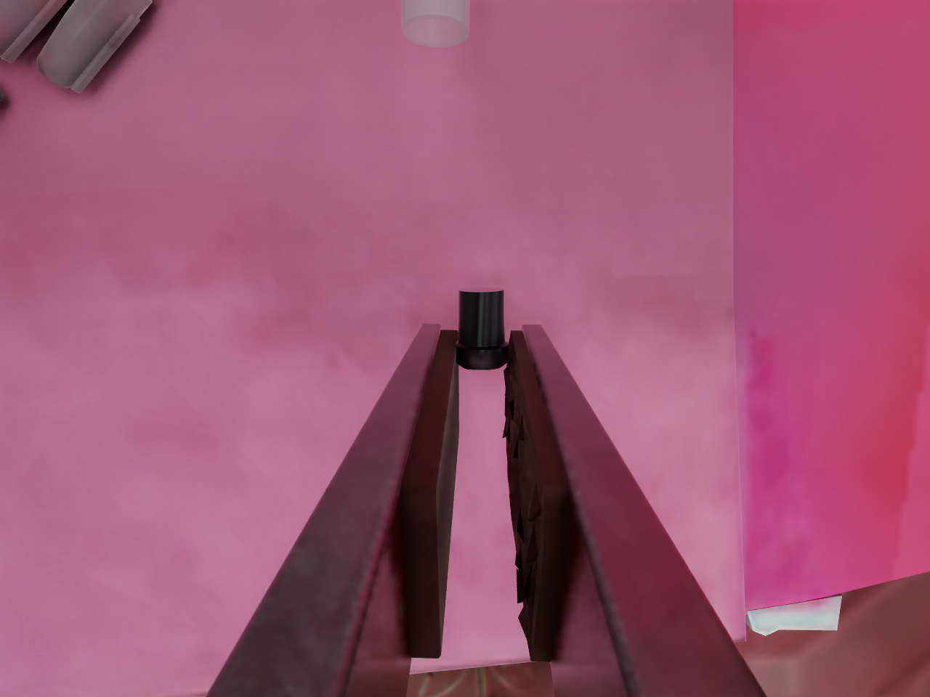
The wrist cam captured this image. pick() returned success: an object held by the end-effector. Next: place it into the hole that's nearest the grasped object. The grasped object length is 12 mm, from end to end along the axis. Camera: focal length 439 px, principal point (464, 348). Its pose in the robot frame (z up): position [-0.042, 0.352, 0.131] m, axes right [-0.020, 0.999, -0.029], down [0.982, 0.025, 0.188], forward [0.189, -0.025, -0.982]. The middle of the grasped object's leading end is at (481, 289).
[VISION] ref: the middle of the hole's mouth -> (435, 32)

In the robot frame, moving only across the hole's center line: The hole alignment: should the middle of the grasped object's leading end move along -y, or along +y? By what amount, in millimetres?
-y, 7 mm

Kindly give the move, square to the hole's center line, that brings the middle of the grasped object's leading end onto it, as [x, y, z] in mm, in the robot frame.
[-0.1, -7.4, -2.3]

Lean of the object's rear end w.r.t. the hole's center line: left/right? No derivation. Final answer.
Right

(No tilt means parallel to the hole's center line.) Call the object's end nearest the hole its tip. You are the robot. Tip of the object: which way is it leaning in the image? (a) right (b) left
b

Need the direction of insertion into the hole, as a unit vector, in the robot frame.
[-1.00, 0.00, 0.03]

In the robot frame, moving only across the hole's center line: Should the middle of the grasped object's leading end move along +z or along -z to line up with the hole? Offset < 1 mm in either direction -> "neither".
-z

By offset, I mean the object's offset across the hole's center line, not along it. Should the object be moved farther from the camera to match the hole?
Yes

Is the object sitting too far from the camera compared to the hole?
No

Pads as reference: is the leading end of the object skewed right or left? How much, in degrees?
Left, 1°

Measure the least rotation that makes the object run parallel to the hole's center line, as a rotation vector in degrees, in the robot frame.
[0, -1, -2]

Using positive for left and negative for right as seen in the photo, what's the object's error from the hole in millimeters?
-7 mm

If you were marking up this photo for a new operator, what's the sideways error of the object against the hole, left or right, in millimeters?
Right, 7 mm

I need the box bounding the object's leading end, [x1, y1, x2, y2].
[458, 287, 504, 292]

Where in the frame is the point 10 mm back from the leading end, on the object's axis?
(481, 352)

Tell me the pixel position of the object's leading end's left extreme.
(458, 290)

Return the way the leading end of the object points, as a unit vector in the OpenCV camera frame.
[-0.02, -0.97, -0.24]

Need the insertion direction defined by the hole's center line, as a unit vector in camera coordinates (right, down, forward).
[0.02, -0.98, -0.22]

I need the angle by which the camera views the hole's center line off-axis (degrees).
67°

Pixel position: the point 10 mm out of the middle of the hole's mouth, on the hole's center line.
(434, 109)

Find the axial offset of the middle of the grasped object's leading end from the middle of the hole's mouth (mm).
36 mm

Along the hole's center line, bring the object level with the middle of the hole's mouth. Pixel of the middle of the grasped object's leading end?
(488, 24)

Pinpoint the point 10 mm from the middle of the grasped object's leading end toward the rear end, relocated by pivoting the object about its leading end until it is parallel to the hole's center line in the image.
(479, 352)
